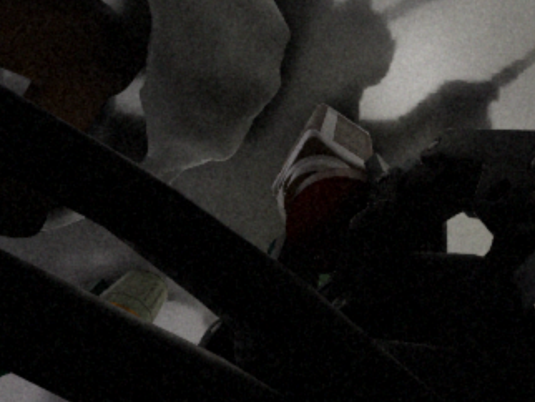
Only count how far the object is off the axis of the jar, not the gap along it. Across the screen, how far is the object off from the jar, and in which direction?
9.9 mm to the right
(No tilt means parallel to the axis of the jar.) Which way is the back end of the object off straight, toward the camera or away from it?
Toward the camera, by 4°.
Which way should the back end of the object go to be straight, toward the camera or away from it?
Away from the camera, by 4°.
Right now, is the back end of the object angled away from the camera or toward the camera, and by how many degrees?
Toward the camera, 4 degrees
